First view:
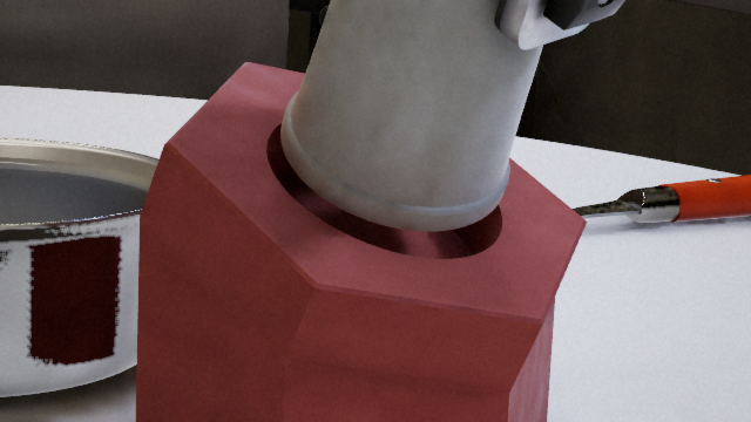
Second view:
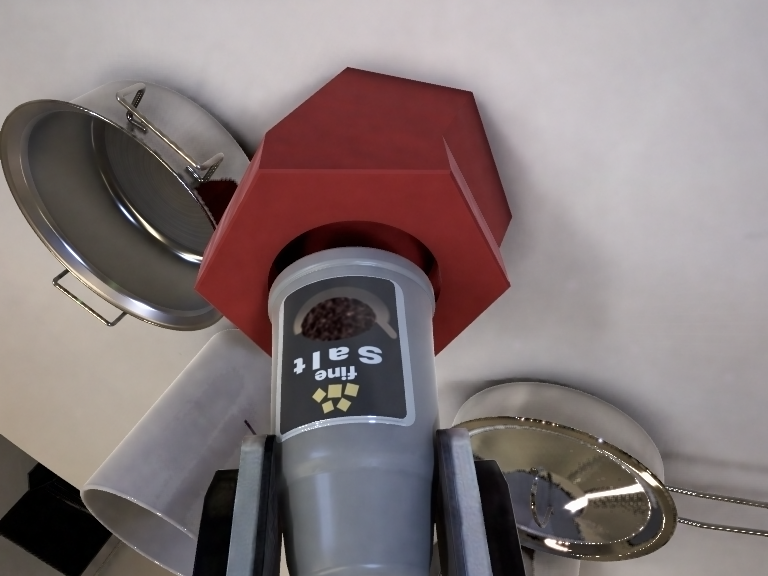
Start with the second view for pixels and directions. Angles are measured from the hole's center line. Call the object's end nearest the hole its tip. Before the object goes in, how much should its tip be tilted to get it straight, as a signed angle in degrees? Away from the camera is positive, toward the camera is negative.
+7°

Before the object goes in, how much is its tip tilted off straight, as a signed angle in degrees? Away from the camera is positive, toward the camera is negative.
-7°

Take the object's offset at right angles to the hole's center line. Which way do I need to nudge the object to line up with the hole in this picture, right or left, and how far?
Right, 1.0 mm

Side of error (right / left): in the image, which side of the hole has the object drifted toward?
Left

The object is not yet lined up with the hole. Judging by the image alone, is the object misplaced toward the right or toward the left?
Toward the left
